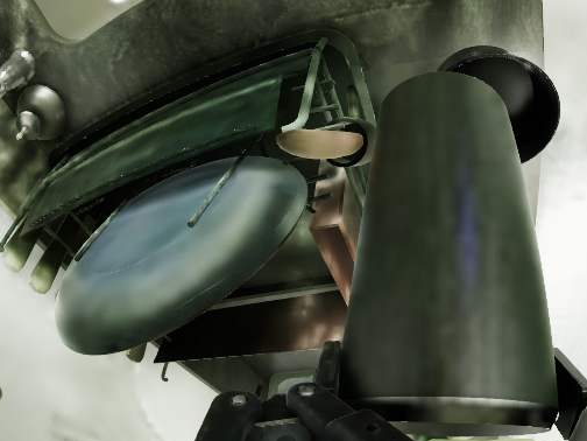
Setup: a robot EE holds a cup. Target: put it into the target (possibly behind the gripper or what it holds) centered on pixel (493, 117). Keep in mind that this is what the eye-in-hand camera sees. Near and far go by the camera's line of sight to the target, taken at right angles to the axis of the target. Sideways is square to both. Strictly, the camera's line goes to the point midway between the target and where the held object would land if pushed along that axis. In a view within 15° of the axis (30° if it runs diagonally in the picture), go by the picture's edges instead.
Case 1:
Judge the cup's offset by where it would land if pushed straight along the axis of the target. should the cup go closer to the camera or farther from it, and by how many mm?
farther from the camera, 19.1 mm
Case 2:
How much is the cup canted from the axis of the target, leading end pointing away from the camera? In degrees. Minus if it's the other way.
-10
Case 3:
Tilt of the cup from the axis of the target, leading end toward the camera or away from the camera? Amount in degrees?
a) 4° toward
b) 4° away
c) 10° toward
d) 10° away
c
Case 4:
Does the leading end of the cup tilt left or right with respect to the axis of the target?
right
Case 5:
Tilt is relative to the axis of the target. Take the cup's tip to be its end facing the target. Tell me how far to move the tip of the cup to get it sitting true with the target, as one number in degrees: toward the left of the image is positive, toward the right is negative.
8°
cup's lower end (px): [443, 122]
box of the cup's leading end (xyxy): [378, 70, 508, 164]
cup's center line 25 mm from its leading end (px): [445, 154]
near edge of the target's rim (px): [474, 59]
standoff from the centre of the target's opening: 22.2 mm
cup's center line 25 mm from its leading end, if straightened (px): [449, 146]
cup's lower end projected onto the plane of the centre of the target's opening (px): [439, 104]
